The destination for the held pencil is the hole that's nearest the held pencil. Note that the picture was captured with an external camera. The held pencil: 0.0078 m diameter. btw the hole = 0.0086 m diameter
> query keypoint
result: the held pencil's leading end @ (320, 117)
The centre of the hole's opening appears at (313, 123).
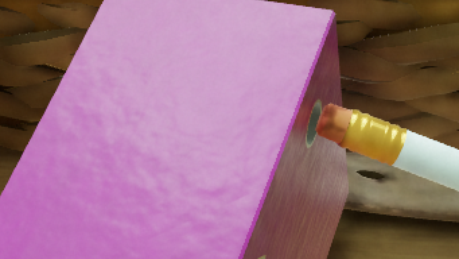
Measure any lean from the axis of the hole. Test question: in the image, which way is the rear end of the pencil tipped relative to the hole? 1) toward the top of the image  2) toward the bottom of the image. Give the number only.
2
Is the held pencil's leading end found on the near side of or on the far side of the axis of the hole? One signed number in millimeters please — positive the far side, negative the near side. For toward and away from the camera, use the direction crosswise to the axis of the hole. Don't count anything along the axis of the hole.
-3
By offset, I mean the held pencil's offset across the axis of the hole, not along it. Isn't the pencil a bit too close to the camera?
Yes
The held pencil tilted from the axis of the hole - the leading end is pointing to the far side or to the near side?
near side
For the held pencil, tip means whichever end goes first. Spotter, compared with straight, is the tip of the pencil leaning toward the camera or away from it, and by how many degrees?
Toward the camera, 20°
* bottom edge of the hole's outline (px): (309, 145)
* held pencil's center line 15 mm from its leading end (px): (392, 145)
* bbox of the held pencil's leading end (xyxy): [314, 101, 327, 133]
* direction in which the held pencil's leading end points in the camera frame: [-0.93, -0.36, 0.00]
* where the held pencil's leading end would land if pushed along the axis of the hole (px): (312, 116)
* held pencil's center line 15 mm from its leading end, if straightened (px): (398, 133)
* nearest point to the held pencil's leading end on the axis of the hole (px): (322, 125)
